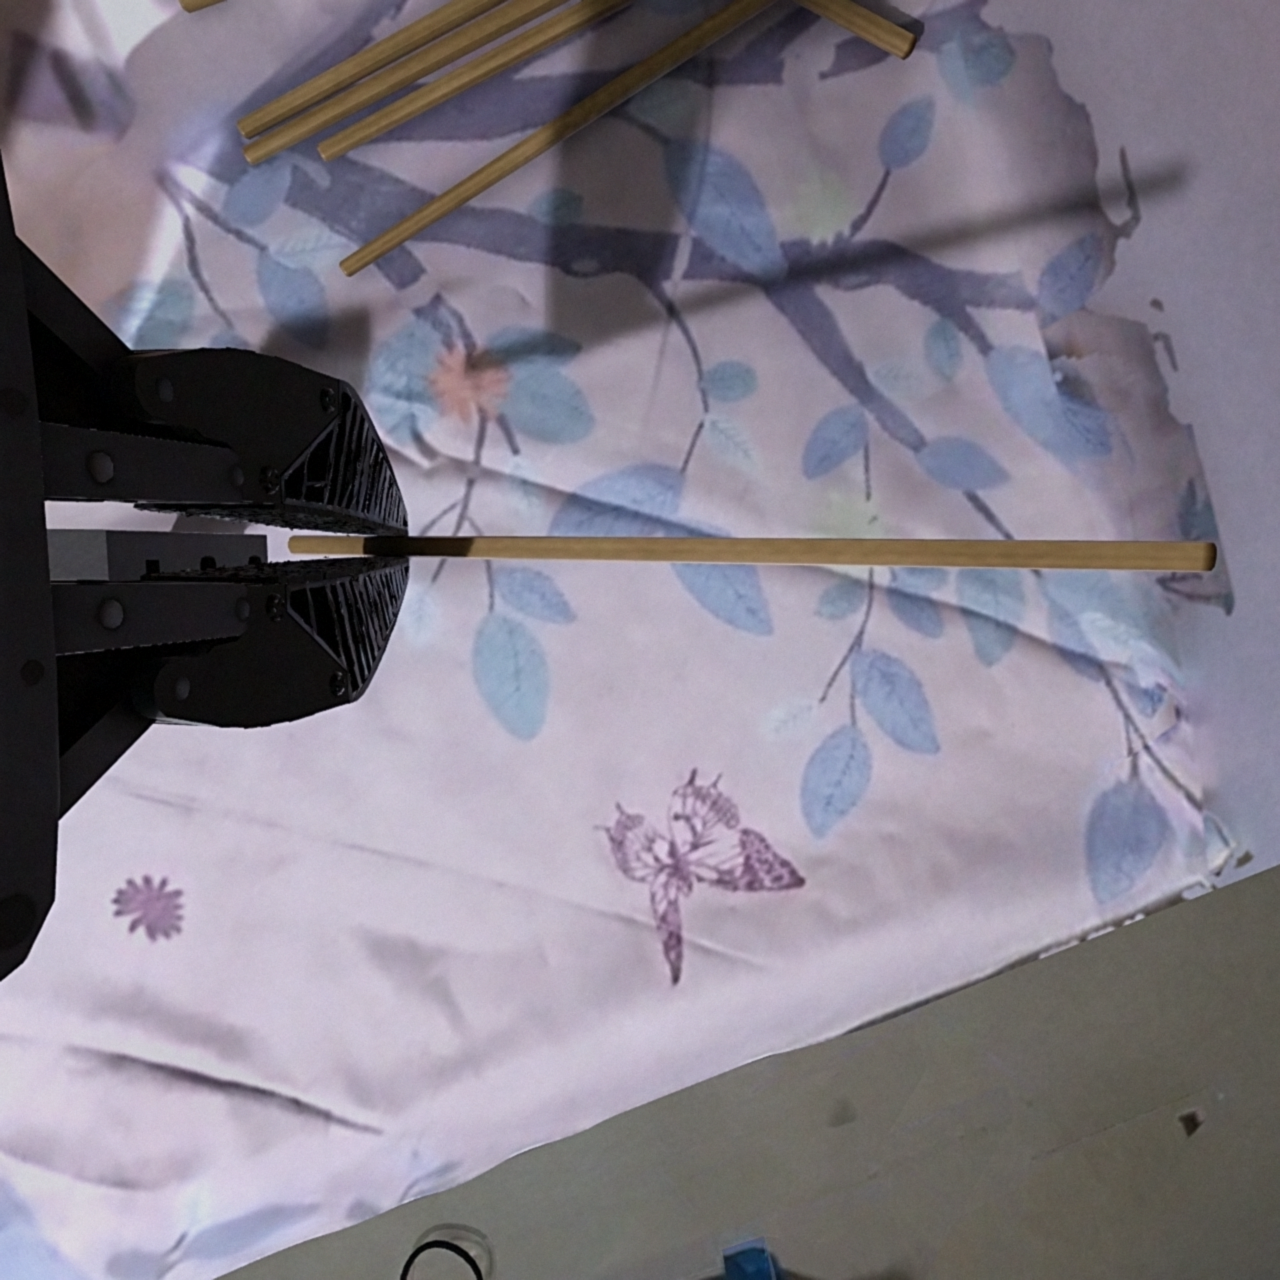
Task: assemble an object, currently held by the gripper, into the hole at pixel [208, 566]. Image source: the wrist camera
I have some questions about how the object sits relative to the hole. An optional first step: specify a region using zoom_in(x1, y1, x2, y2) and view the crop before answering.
zoom_in(110, 360, 450, 700)
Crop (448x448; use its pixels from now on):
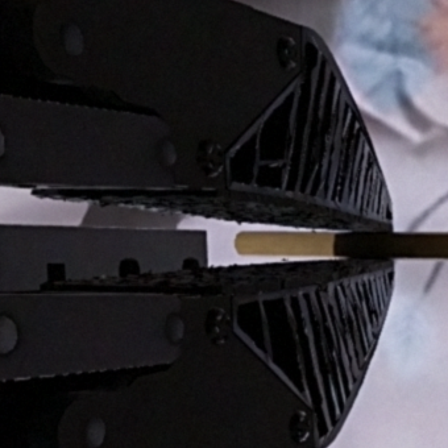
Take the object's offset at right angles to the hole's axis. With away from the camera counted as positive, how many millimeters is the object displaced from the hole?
-6.5 mm
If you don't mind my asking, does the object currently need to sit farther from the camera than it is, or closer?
farther
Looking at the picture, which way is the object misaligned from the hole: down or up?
Up
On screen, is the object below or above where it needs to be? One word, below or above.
above
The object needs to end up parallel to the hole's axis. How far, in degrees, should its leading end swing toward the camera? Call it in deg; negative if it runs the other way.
+5
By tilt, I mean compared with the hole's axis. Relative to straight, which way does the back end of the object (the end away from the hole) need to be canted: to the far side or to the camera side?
Far side
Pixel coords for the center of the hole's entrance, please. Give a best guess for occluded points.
x=129, y=272
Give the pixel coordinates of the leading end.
x=240, y=243
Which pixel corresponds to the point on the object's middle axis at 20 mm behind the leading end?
x=326, y=245
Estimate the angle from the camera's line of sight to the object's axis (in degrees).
50 deg
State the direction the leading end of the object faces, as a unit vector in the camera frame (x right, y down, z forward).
[-0.96, -0.04, 0.27]
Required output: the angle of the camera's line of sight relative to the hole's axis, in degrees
50 deg
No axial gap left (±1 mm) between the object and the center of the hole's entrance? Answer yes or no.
no
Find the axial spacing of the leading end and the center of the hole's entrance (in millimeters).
30.9 mm
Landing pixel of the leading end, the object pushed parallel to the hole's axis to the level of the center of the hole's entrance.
x=105, y=241
